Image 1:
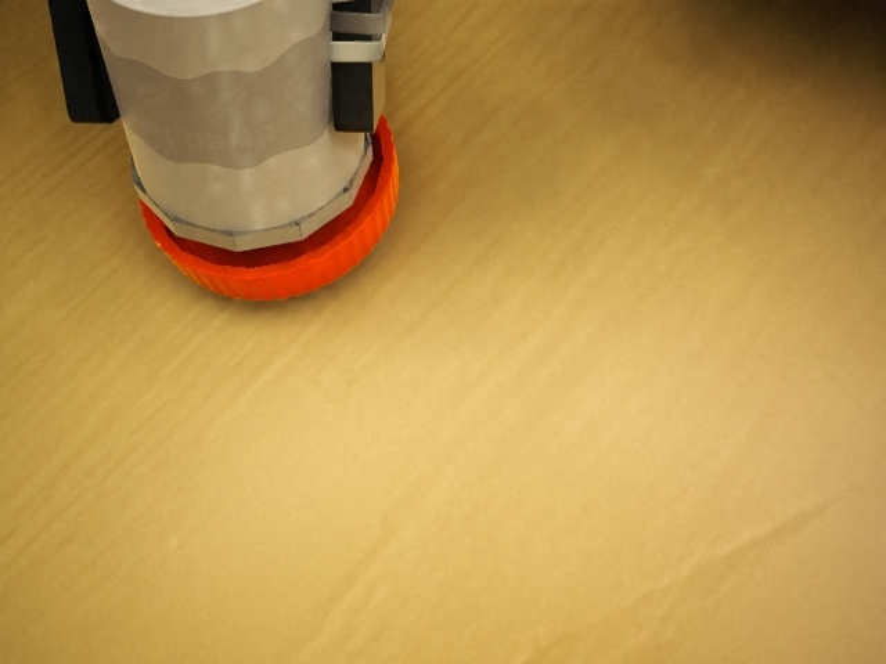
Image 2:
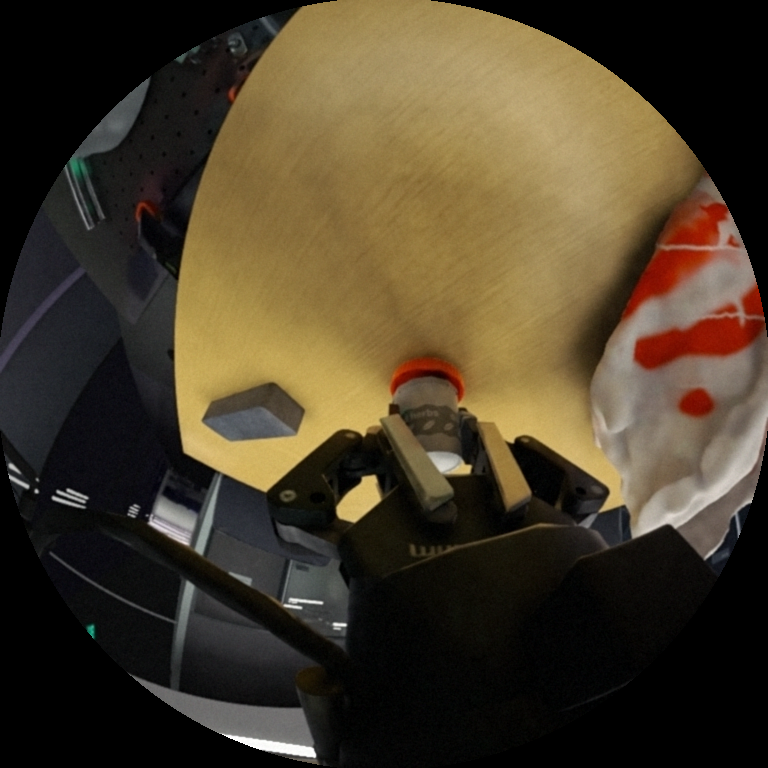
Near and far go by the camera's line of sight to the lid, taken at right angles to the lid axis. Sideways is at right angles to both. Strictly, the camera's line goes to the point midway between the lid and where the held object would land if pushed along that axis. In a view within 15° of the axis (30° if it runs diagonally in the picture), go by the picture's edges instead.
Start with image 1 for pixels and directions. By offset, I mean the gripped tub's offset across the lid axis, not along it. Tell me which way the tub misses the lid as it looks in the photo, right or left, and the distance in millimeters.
Left, 1.0 millimeters

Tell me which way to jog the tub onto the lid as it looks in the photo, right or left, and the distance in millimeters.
Right, 1.0 millimeters

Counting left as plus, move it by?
-1.0 mm

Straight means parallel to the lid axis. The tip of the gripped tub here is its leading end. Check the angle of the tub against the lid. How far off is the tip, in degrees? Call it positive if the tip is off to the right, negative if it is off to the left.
-7.7°

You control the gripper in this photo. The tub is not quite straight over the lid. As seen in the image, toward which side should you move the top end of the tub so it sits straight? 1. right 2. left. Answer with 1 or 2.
2

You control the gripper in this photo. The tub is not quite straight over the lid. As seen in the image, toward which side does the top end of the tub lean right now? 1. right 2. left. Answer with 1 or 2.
1
